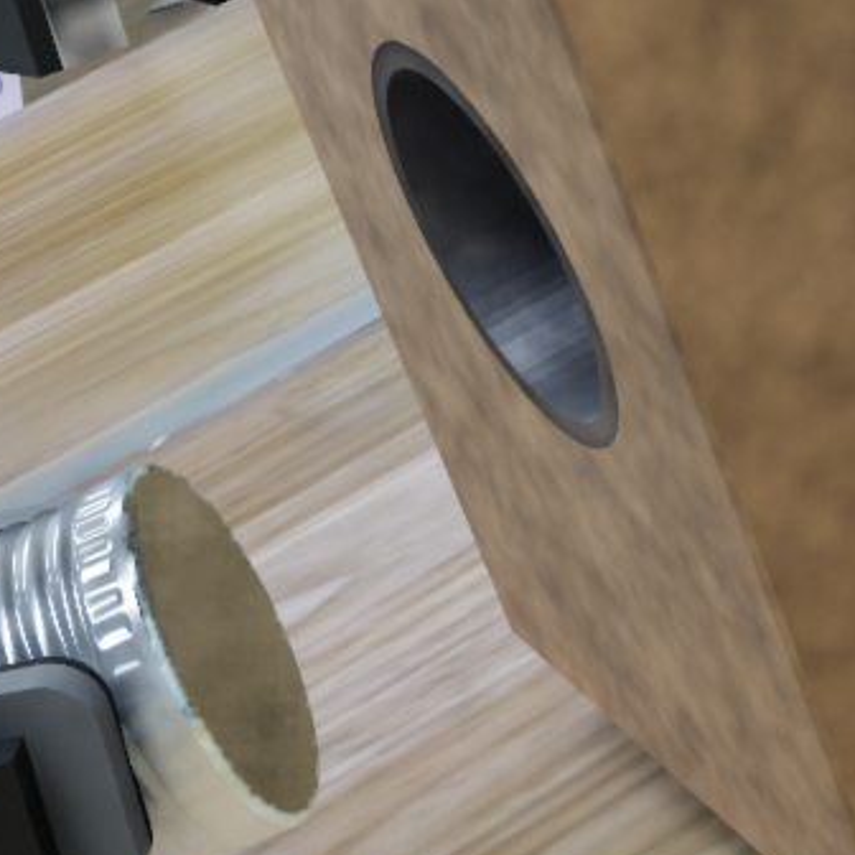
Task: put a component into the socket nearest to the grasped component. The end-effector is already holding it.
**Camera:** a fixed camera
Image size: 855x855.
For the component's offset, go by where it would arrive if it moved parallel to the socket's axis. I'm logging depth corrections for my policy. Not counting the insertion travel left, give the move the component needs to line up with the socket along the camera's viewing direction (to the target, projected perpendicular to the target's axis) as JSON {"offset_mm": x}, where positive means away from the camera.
{"offset_mm": -5.8}

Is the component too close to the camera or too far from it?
Too far

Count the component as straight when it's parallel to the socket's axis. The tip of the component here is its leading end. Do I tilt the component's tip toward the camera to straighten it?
No.

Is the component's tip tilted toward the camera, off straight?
Yes.

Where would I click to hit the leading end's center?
(230,639)

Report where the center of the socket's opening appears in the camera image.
(492,247)

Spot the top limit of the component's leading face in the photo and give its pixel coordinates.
(148,461)

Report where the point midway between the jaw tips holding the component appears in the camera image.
(92,695)

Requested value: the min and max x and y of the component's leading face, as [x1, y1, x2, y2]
[132, 461, 324, 822]

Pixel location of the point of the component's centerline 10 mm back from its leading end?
(133,683)

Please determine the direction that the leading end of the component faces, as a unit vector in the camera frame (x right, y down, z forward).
[0.90, -0.41, -0.17]

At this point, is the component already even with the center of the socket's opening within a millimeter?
No

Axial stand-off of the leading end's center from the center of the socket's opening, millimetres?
37.5 mm

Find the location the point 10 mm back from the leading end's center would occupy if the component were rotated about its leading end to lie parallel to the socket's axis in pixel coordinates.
(133,695)

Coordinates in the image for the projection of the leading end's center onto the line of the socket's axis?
(132,446)

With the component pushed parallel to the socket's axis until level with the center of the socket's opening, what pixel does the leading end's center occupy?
(581,437)
